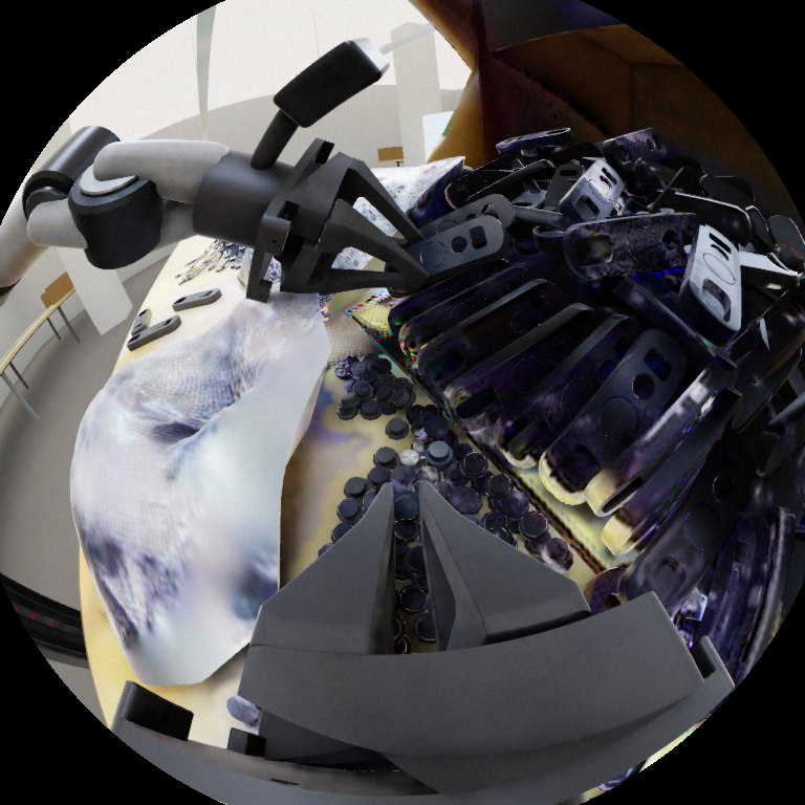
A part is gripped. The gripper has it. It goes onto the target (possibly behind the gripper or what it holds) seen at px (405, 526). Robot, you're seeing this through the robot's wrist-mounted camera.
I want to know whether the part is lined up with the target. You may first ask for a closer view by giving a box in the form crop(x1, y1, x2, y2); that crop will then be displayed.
crop(350, 450, 460, 560)
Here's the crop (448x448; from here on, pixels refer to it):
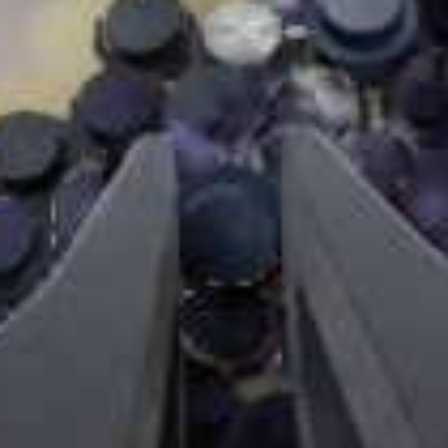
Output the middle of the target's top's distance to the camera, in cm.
12.8 cm
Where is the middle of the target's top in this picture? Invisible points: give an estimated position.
[224, 313]
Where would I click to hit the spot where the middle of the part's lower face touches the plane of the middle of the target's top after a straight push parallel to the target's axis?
[233, 253]
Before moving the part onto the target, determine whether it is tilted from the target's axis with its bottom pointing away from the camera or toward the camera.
away
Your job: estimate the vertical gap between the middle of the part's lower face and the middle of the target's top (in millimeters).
6.5
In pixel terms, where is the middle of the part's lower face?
[228, 228]
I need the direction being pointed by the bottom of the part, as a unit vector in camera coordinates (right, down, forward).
[-0.03, 0.12, 0.99]
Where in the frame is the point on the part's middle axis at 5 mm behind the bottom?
[230, 239]
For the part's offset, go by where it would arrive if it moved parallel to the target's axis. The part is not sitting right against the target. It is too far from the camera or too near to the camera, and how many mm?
Too far from the camera, by 6.5 mm.
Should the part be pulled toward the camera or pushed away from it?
pulled
